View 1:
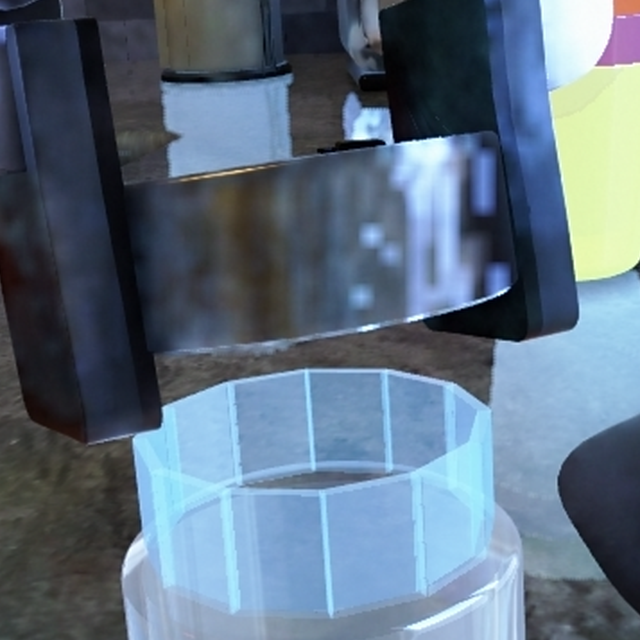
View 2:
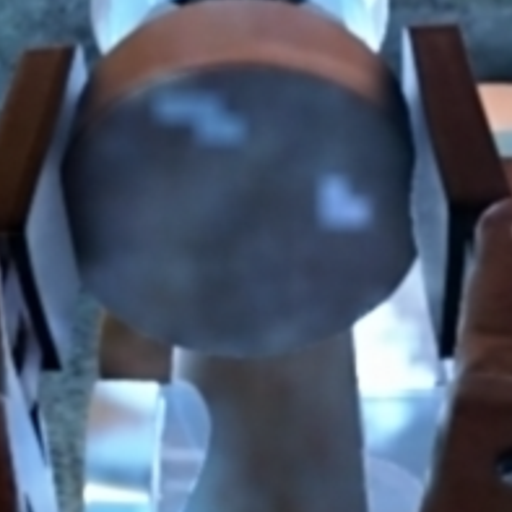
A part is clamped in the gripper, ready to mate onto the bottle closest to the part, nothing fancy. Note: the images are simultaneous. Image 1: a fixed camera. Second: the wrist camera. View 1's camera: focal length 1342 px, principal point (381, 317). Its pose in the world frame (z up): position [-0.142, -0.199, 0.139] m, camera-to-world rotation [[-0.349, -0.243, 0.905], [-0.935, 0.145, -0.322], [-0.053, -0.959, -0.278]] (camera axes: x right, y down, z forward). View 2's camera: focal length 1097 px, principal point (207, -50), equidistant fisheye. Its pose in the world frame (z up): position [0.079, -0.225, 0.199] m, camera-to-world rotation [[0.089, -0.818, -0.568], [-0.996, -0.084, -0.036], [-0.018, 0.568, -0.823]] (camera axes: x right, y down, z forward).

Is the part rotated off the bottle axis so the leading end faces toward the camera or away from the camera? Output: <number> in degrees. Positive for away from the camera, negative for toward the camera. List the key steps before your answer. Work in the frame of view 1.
If it were straight, the part would be seen about 74° from end-on
It's seen about 84° from end-on
Its back end leans 84 - 74 = 10° away from the camera, so its leading end points toward the camera
=> -10

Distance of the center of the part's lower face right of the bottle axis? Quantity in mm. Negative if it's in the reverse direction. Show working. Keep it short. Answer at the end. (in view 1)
Leading end at (307, 313), bottle at (313, 424)
Gap along the axis ≈ 11.9 mm
Pushed straight on, it lands at (315, 423)
Its miss has a component of 2.3 px right
Scale that way ≈ 9.67 px/mm
Offset = 2.3 / 9.67 = 0.2 mm
=> 0.2

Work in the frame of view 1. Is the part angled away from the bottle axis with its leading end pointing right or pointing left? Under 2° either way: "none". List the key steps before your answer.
Leading end at (307, 313)
10 mm back along its center line: (292, 215)
If it were straight, that would be at (301, 216)
The difference has a component of 8.4 px left
At about 10.06 px/mm, that's 8.4 / 10.06 = 0.8 mm
Its back end leans asin(0.8 / 10) = 5° that way, so its leading end points right
=> right

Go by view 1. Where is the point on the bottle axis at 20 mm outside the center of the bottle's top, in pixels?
(300, 235)

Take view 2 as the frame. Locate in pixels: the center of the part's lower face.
(242, 149)

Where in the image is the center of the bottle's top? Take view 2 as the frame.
(239, 85)

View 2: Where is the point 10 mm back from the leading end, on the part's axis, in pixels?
(241, 198)

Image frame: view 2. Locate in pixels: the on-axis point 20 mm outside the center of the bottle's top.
(240, 196)

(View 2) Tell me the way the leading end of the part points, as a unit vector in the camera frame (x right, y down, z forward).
[0.04, -0.41, 0.91]

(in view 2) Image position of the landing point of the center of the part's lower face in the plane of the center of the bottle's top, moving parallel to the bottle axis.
(241, 85)

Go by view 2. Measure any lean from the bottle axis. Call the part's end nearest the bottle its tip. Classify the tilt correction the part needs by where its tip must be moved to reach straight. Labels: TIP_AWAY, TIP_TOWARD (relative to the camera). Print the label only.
TIP_TOWARD

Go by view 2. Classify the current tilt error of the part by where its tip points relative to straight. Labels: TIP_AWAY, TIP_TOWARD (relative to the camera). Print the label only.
TIP_AWAY
